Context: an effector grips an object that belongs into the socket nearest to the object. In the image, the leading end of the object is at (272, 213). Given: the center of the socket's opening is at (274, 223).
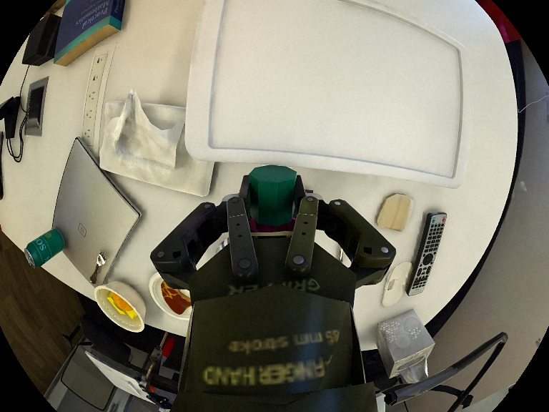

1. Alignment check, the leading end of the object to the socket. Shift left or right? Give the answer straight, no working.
right
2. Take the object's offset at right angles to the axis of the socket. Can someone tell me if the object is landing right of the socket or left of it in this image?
It's landing left of it.
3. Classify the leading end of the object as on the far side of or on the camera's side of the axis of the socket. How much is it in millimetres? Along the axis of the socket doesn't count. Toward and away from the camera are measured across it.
Hard to tell from this view: somewhere between 5.0 mm to the camera's side and 5.0 mm to the far side. A closer look or another angle would help.
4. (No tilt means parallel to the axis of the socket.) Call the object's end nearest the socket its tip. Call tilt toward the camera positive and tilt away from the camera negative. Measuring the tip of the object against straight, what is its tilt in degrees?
-12°
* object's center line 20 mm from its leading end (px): (272, 194)
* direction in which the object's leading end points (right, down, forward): [-0.02, 0.86, 0.51]
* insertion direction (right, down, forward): [-0.02, 0.95, 0.32]
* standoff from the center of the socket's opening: 7.8 mm
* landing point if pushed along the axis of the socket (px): (272, 221)
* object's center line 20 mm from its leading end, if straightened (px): (272, 192)
